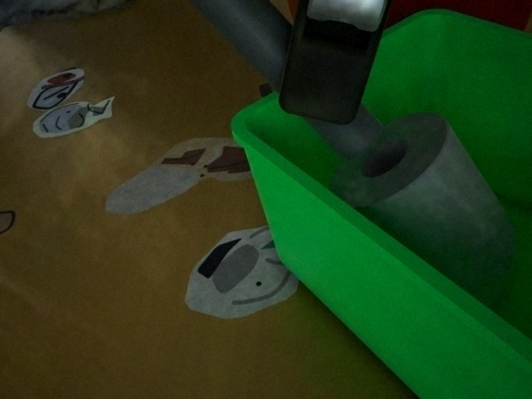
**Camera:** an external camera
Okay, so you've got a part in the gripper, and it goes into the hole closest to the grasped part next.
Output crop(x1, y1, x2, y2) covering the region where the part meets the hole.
crop(200, 0, 480, 280)
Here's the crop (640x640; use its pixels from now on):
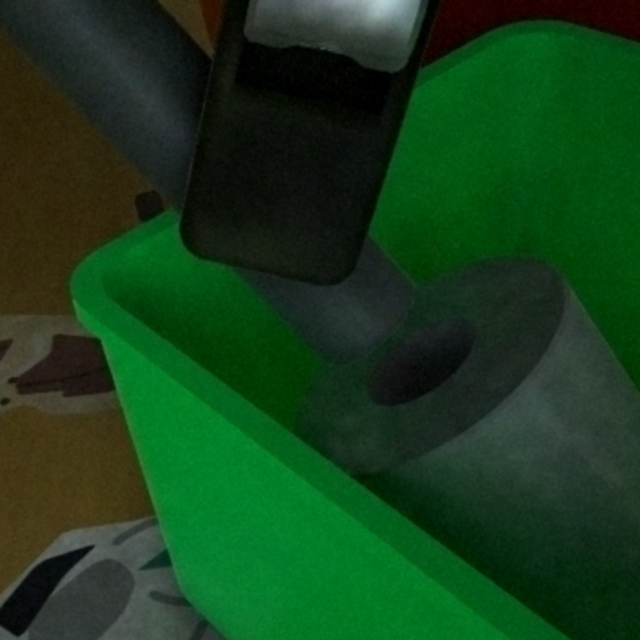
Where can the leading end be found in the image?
(373, 328)
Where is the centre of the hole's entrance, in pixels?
(419, 361)
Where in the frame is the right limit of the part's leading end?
(419, 287)
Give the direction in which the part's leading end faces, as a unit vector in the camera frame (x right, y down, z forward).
[0.70, 0.65, 0.29]
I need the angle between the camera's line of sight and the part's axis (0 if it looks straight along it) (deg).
69
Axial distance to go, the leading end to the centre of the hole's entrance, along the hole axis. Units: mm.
8 mm
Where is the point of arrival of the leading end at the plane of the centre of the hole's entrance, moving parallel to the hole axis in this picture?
(406, 371)
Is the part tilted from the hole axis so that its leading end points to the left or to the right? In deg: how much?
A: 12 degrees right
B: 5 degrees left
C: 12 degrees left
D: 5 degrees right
D
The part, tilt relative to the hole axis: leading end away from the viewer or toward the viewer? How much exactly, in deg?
5 degrees toward
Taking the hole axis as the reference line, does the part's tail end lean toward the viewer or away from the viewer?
Away
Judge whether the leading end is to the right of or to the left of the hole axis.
Left
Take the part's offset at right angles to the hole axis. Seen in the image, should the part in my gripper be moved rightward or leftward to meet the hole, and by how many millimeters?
Rightward, 2 mm
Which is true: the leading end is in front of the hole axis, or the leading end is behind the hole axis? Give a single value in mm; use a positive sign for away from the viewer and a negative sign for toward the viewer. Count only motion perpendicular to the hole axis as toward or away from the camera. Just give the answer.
0
